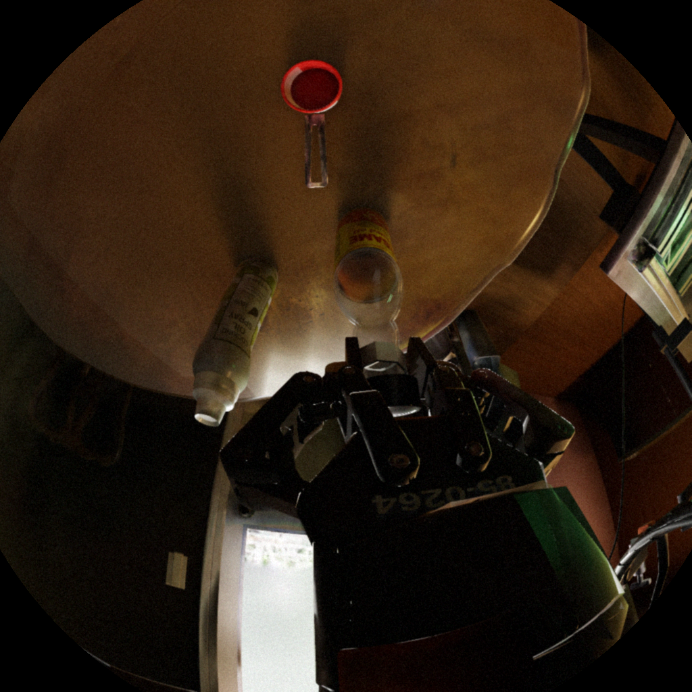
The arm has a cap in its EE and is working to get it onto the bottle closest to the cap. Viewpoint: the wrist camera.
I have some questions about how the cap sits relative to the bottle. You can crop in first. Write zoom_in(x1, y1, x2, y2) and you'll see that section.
zoom_in(340, 330, 440, 430)
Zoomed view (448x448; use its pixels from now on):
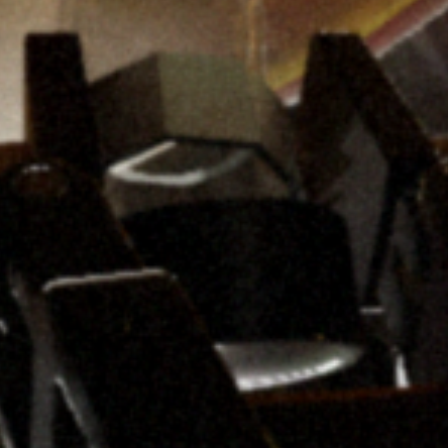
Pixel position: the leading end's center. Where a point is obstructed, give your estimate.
(210, 238)
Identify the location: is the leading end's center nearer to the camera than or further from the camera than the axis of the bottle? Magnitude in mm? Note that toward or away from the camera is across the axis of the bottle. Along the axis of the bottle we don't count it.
nearer, 0.1 mm
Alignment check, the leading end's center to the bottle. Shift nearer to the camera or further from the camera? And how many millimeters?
further, 0.1 mm
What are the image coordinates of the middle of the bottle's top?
(185, 206)
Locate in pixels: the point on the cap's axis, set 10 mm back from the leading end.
(217, 315)
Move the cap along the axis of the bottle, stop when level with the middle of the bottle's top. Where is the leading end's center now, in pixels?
(206, 203)
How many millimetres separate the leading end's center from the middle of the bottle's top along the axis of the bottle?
5.4 mm
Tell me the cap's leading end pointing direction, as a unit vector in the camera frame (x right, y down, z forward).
[-0.04, -0.91, 0.41]
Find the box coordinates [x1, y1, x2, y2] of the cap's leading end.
[71, 192, 346, 275]
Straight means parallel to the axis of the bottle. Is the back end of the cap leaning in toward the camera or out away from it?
away
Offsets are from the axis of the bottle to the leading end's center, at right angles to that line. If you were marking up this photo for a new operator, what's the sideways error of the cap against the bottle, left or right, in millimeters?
Right, 2.7 mm
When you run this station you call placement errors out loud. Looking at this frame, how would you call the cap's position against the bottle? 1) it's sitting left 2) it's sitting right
2
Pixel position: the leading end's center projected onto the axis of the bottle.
(189, 241)
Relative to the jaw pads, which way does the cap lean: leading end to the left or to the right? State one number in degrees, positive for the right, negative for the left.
-1
